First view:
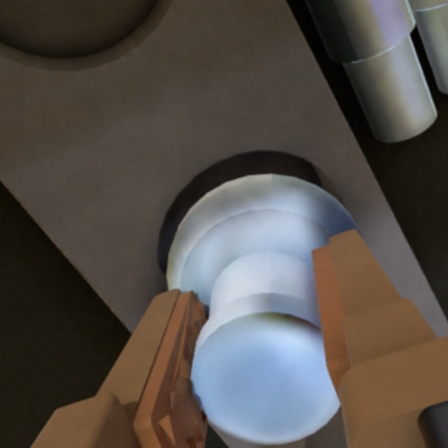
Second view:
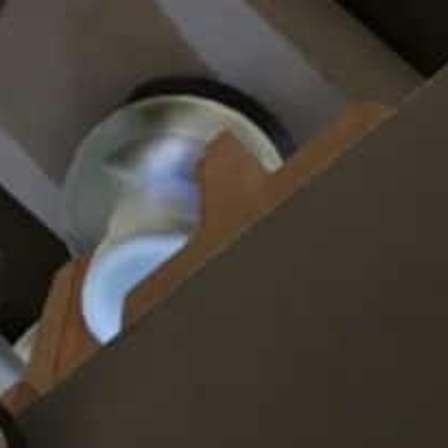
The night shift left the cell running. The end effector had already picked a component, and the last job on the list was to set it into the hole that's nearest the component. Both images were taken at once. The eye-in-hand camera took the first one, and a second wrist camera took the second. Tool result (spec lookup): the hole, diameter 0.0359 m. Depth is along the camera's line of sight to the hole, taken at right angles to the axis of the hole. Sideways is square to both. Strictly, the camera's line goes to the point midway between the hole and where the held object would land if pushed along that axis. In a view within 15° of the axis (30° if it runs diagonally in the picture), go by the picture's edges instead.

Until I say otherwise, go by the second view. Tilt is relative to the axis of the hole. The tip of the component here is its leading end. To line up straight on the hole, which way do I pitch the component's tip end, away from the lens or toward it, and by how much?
Toward the lens, 14°
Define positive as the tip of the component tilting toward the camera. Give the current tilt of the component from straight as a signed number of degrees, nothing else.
-14
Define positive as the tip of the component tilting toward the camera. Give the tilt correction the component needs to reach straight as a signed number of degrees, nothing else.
14
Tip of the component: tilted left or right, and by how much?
Left by 12°
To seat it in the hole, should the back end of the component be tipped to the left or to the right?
left
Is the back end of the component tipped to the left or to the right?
right
